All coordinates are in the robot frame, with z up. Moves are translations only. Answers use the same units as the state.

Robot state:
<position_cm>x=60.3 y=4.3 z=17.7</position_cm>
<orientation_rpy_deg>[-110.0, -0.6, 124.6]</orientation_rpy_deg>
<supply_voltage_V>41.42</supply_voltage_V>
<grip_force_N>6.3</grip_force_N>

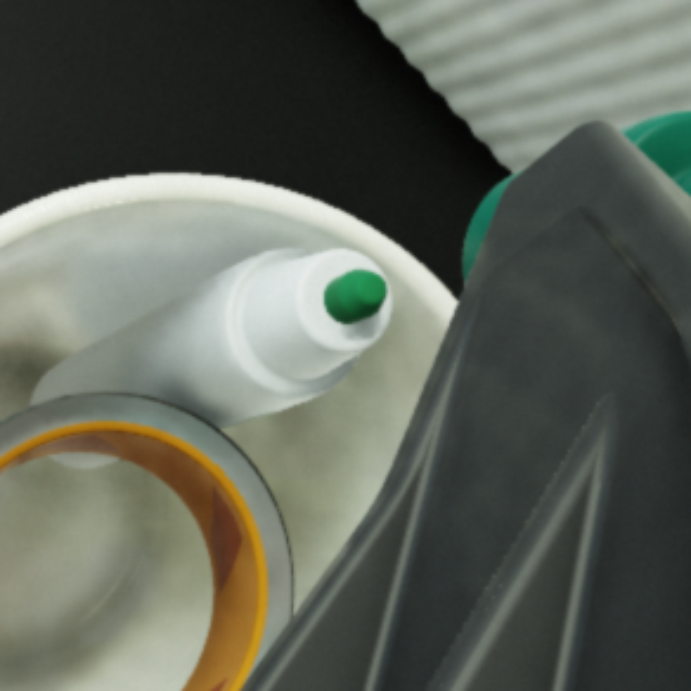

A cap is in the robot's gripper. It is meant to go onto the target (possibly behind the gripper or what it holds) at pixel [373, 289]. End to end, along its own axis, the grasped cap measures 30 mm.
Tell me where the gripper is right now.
x=60.3 y=4.3 z=17.7
